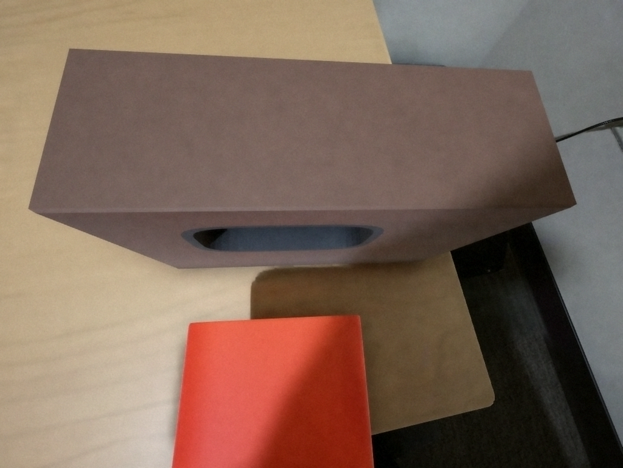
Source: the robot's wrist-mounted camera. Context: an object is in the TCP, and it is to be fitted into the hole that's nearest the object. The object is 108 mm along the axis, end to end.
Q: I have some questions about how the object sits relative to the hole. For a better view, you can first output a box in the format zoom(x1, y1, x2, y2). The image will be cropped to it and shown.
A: zoom(140, 168, 440, 468)
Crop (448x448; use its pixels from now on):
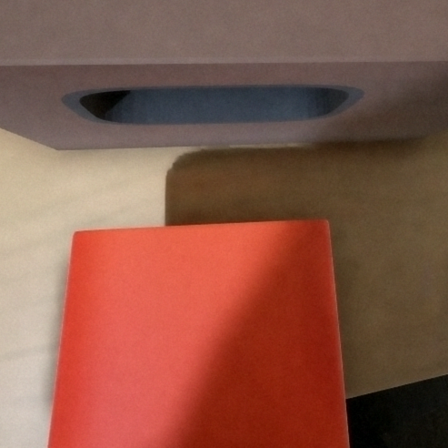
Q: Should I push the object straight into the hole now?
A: Not yet. Tilt the object's back end 5 deg to the far side, pivoting on its leading end. Move the object 2.5 mm right and 5.2 mm to the near side. Then push it straight in.
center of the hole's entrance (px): (218, 107)
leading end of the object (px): (205, 225)
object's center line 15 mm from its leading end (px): (204, 325)
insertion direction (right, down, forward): [-0.05, -0.96, 0.27]
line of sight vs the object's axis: 87 deg
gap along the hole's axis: 19.3 mm
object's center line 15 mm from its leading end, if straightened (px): (206, 323)
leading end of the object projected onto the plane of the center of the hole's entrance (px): (204, 115)
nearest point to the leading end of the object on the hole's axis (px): (220, 225)
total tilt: 5 deg
